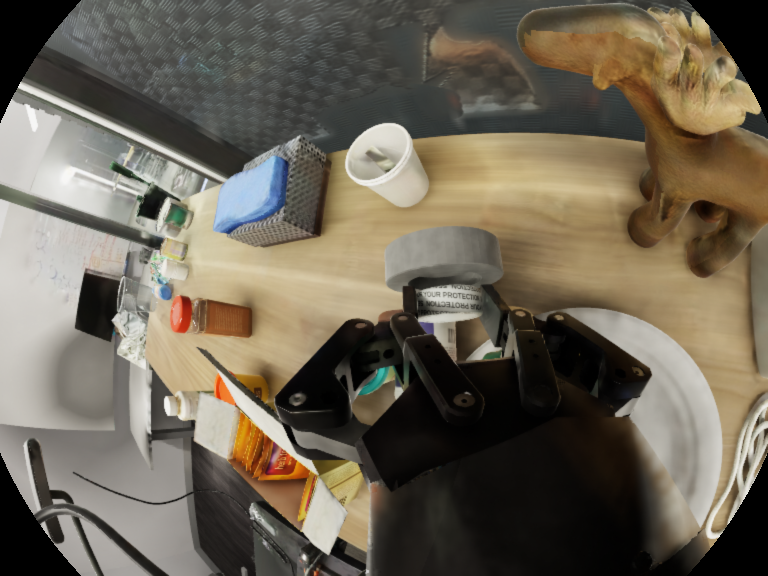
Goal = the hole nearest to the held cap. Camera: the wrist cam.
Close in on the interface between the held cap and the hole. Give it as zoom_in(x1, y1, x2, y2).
zoom_in(380, 230, 550, 400)
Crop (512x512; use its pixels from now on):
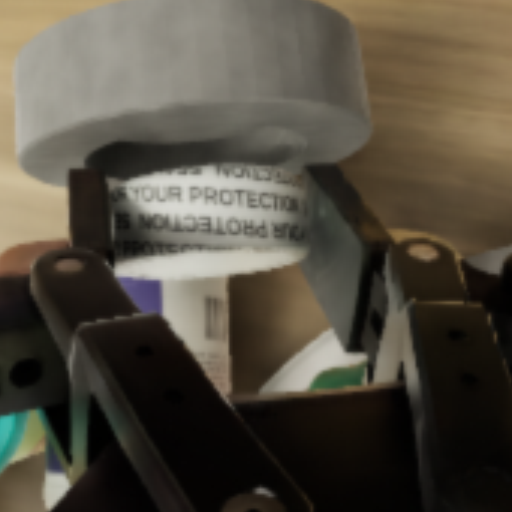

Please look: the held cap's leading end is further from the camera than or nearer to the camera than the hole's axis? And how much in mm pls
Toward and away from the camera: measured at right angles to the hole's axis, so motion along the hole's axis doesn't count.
Unclear from this view: somewhere between 12.0 mm nearer and 1.0 mm nearer. A closer look or another angle would help.

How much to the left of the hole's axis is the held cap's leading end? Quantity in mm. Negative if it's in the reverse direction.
-0.9

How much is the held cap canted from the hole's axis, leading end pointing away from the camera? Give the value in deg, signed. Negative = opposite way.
+1

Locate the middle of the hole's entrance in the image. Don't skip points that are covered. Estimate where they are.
(195, 156)

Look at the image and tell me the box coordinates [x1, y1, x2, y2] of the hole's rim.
[84, 124, 306, 182]

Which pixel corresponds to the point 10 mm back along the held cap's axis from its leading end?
(207, 238)

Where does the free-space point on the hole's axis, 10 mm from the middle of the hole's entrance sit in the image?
(200, 205)

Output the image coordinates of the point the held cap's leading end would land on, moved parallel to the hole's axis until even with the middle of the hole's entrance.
(199, 150)

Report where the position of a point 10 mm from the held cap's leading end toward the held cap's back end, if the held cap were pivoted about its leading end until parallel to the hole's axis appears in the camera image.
(207, 238)

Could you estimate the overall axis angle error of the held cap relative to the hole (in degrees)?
1
